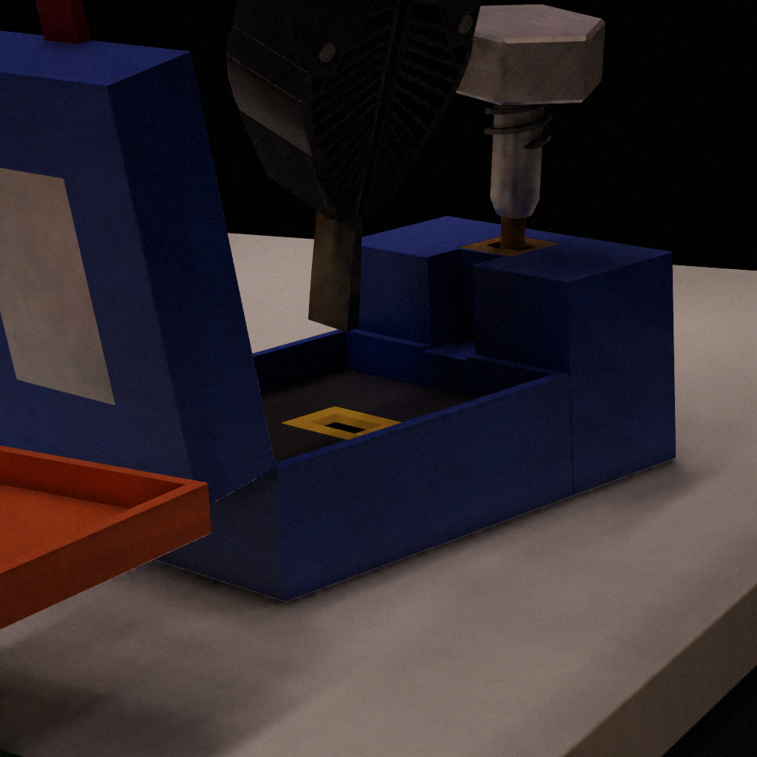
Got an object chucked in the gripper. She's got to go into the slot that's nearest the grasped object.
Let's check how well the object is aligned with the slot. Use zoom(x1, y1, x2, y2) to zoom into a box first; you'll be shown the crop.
zoom(180, 170, 500, 490)
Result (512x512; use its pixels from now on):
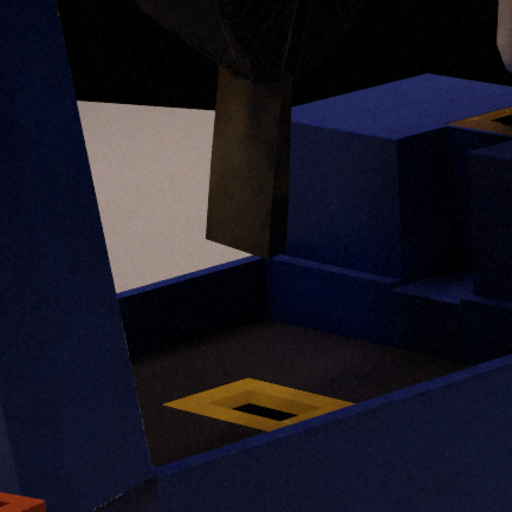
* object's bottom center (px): (245,245)
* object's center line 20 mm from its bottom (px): (253,115)
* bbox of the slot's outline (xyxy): [211, 391, 318, 419]
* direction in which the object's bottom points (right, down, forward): [-0.06, 0.92, 0.38]
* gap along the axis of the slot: 24.5 mm
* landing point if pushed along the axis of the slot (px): (254,408)
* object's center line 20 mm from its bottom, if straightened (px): (238,110)
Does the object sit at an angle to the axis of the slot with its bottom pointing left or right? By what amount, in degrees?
left, 6°
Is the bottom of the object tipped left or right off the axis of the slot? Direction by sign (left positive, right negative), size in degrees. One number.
+6
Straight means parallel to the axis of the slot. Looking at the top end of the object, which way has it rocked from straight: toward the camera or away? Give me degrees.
Toward the camera, 7°
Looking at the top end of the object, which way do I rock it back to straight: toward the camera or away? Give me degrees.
Away from the camera, 7°
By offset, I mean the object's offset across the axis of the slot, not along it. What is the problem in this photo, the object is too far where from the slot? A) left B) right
A
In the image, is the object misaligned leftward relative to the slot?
Yes
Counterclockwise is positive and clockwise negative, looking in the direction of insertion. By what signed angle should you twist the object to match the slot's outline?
-9°
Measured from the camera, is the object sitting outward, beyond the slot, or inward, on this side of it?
Inward
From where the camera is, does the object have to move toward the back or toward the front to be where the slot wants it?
back
